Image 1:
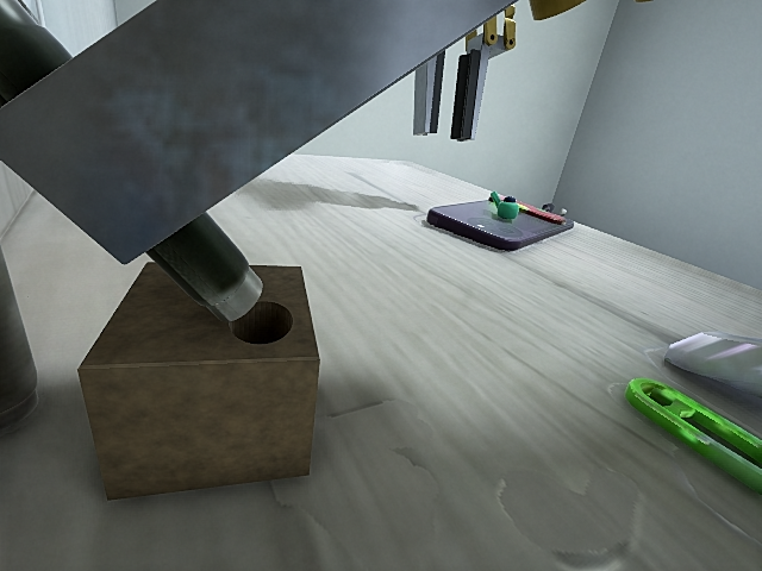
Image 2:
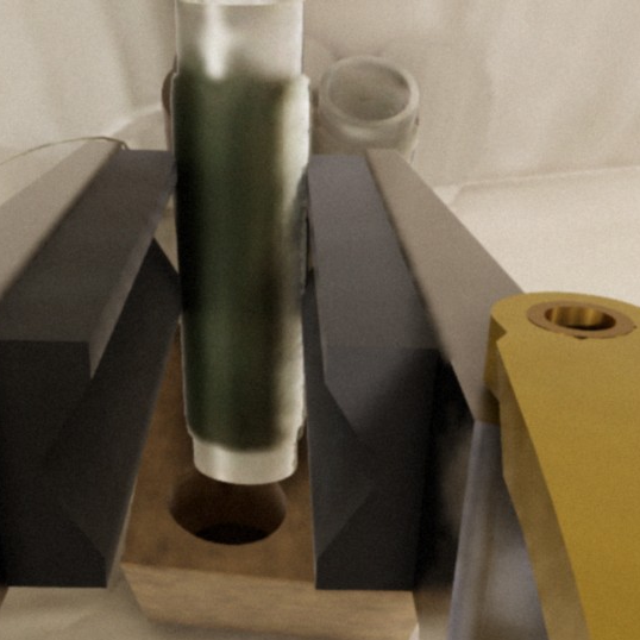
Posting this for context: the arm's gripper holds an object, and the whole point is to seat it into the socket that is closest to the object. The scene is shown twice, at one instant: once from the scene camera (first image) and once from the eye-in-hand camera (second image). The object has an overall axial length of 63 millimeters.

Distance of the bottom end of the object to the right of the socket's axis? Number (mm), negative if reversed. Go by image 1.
-4.5
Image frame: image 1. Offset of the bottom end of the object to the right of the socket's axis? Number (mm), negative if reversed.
-4.5
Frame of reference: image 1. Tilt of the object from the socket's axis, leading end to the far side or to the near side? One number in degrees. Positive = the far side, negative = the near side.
+3
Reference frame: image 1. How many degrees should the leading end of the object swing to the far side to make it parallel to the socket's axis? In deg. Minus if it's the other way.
-3
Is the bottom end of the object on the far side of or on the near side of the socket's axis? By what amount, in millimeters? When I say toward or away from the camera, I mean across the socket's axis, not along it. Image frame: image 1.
far side, 2.5 mm
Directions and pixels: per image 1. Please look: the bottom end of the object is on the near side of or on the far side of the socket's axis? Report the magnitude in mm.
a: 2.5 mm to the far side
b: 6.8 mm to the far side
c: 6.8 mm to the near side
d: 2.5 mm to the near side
a
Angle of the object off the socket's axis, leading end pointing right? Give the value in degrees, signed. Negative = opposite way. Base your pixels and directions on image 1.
+36
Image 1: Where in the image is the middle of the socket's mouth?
(261, 320)
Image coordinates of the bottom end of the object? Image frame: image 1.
(240, 299)
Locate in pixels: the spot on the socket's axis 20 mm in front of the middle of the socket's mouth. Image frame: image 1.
(263, 236)
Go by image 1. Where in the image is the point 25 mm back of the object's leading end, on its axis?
(155, 207)
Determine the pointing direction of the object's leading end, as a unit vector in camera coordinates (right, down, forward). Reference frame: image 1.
[0.43, 0.70, 0.57]
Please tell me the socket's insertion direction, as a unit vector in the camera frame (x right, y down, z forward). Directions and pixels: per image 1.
[-0.14, 0.89, 0.42]
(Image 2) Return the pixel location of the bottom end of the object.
(245, 463)
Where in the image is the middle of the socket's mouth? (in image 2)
(226, 501)
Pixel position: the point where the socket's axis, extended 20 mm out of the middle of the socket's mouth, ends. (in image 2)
(219, 446)
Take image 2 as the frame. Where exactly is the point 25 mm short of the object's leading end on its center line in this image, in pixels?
(243, 304)
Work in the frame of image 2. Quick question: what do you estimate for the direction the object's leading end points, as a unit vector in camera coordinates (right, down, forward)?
[-0.02, 0.86, 0.51]
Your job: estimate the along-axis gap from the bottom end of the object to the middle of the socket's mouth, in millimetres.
4.2 mm
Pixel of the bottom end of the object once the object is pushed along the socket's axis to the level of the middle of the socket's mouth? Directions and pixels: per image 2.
(246, 474)
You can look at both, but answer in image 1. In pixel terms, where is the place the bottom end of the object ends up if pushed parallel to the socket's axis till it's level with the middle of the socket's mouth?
(240, 315)
